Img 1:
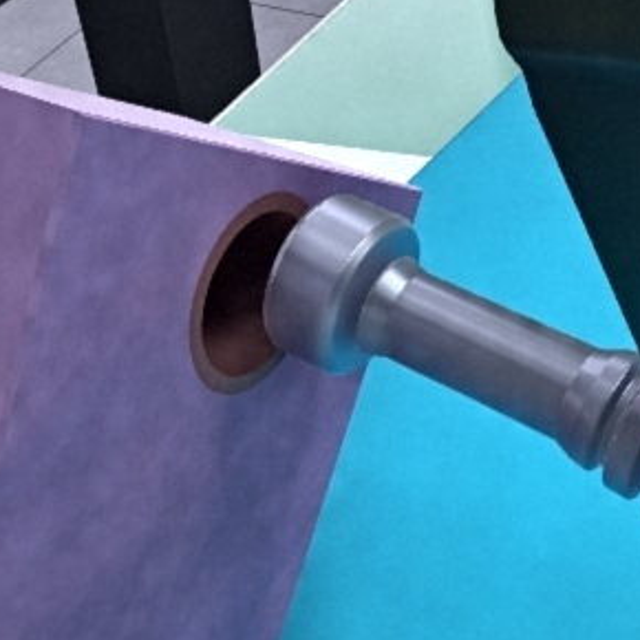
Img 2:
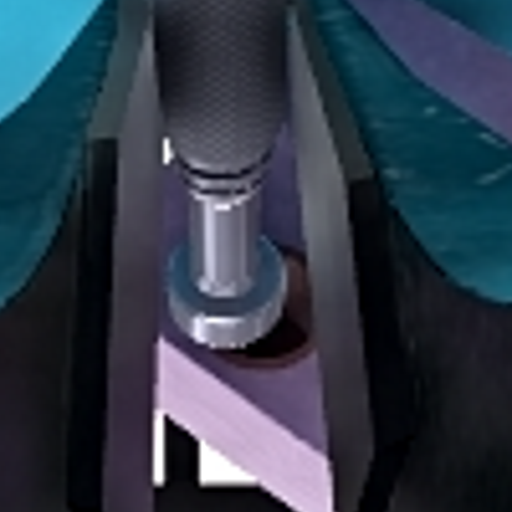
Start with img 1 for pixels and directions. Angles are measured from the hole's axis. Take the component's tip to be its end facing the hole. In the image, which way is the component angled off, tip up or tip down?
Tip up
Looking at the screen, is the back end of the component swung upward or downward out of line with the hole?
downward
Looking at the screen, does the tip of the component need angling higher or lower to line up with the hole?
Lower
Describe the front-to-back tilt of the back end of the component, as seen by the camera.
Leaning away from the camera
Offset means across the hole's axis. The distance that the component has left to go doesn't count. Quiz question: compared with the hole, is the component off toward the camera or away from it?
Away from it
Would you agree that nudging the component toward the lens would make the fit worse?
No
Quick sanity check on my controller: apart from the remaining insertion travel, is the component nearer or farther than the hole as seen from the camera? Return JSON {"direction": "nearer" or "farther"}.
{"direction": "farther"}
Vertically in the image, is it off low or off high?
High
